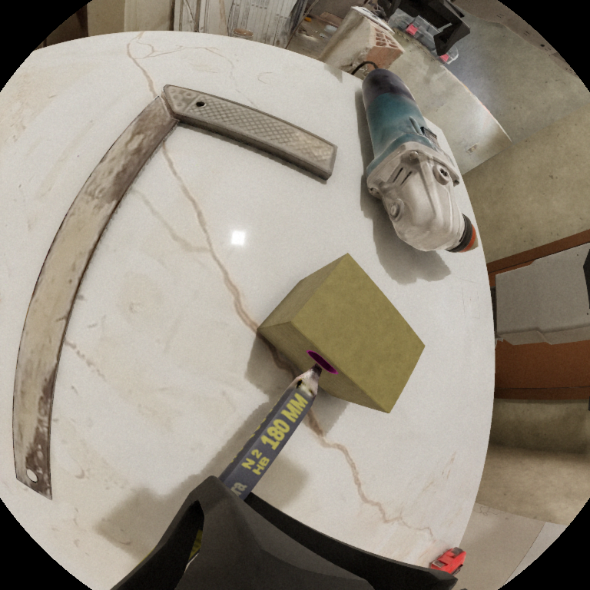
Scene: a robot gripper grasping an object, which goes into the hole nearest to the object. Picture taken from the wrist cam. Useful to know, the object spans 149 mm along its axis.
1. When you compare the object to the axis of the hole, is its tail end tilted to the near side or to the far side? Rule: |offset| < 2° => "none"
near side
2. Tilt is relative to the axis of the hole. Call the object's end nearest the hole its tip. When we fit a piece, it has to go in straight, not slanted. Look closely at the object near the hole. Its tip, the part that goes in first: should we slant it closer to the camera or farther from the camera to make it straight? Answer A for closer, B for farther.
A
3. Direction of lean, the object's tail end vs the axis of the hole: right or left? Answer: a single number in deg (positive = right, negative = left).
3
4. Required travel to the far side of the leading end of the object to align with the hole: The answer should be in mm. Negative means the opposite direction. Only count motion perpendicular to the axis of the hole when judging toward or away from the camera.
-4.0
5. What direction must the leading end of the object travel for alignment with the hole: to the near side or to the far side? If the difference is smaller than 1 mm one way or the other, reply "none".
near side
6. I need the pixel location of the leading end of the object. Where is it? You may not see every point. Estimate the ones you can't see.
[318, 366]
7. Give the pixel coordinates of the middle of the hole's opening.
[322, 362]
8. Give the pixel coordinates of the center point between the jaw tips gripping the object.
[220, 493]
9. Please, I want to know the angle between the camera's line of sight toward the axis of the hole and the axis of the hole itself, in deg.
75°
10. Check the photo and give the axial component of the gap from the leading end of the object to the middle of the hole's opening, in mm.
1.5 mm
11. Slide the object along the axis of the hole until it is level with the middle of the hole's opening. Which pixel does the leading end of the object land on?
[320, 364]
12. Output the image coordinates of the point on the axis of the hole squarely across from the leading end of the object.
[320, 365]
